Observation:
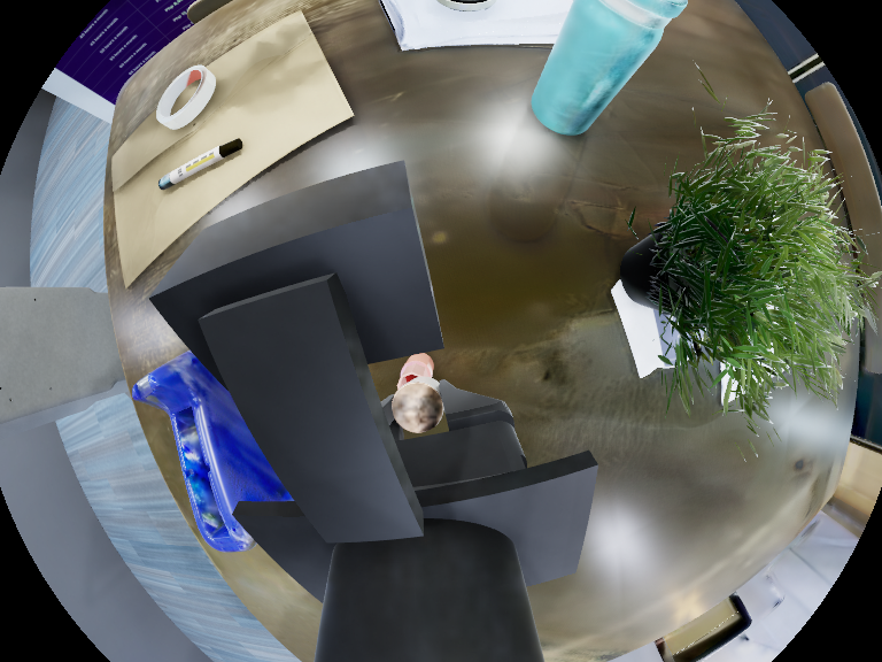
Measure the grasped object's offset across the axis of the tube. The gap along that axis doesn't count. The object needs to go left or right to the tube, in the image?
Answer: Left

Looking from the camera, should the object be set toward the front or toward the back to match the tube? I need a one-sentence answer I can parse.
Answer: It should be set toward the back.

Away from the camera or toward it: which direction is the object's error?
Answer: Toward the camera.

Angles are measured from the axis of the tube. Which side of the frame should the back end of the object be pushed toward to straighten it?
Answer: Right

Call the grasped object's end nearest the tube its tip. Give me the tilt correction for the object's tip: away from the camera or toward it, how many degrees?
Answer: Toward the camera, 7.6°

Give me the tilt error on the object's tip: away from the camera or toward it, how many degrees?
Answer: Away from the camera, 7.6°

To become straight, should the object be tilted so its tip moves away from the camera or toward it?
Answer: It should be tilted so its tip moves toward the camera.
